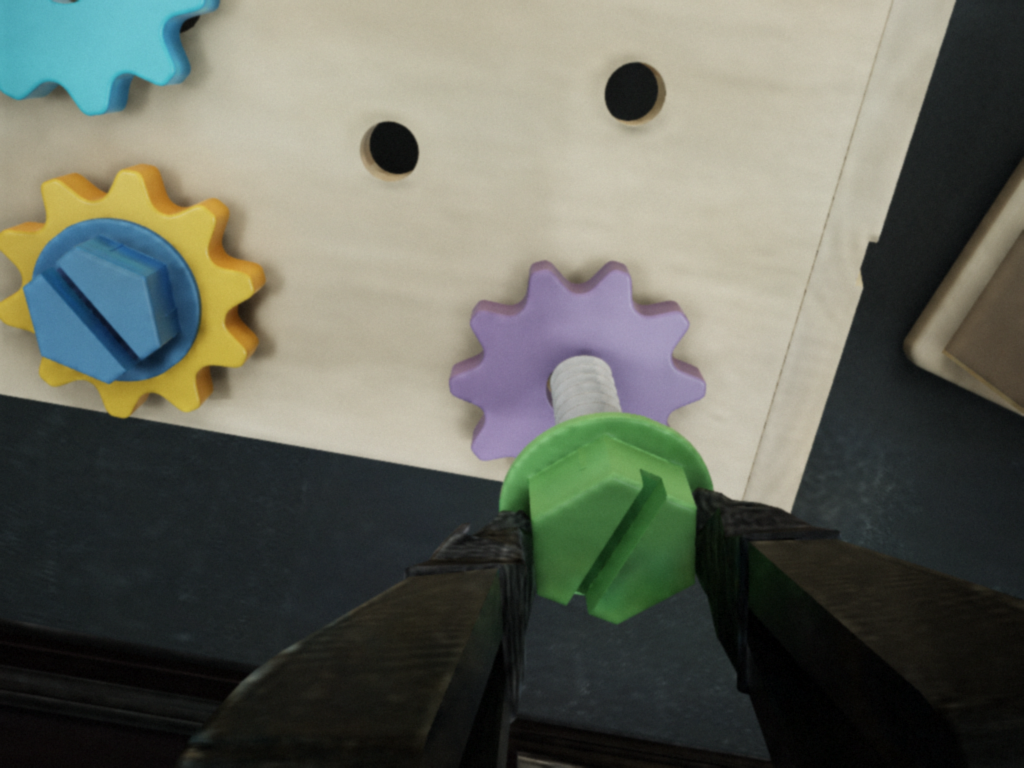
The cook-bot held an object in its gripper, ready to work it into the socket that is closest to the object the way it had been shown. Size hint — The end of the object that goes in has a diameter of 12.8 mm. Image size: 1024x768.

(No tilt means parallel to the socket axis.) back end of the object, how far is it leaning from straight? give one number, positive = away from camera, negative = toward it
+7°
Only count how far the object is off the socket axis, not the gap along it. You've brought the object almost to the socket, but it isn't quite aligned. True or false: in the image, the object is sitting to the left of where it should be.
False
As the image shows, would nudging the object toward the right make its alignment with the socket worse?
Yes
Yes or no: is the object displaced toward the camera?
Yes
